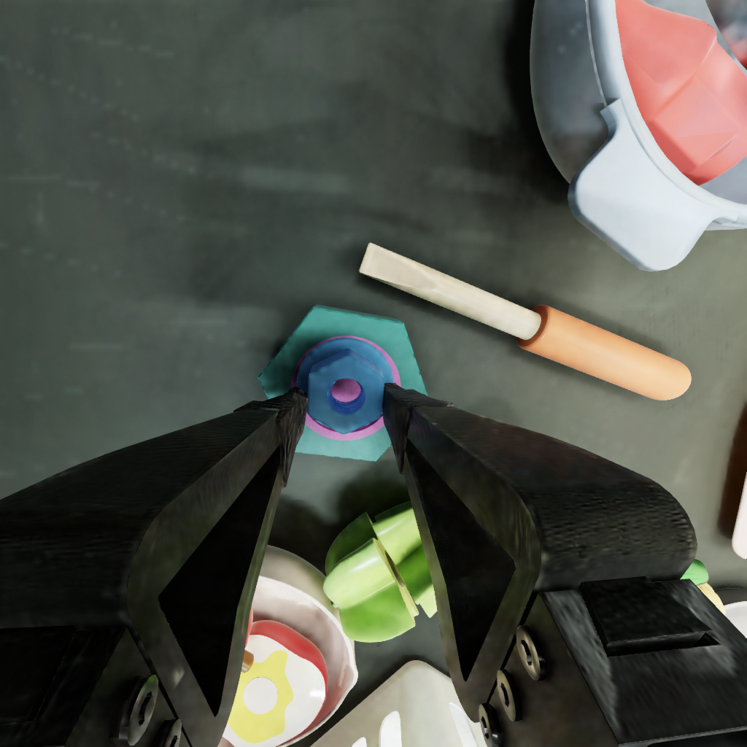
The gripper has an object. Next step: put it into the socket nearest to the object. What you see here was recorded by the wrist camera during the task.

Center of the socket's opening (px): (346,390)
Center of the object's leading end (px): (345,384)
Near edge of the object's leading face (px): (344,337)
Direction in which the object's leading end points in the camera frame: [-0.09, -0.27, 0.96]
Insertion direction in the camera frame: [-0.09, -0.25, 0.96]
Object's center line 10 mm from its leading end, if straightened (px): (345,393)
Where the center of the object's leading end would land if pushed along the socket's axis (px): (345,379)
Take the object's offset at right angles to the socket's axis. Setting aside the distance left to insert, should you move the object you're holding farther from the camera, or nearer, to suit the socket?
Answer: Farther
